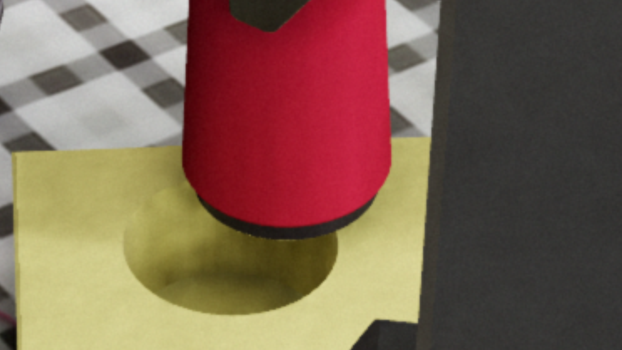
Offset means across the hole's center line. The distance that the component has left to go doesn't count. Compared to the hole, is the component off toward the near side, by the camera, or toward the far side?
Toward the far side, 20.0 mm.
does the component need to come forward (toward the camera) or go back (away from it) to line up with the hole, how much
forward, 20.0 mm
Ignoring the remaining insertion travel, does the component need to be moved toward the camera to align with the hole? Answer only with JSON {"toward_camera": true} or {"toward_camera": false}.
{"toward_camera": true}
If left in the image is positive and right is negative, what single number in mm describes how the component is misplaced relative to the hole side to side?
-13.0 mm
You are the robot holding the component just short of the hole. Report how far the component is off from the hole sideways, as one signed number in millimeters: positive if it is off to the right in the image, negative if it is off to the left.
+13.0 mm
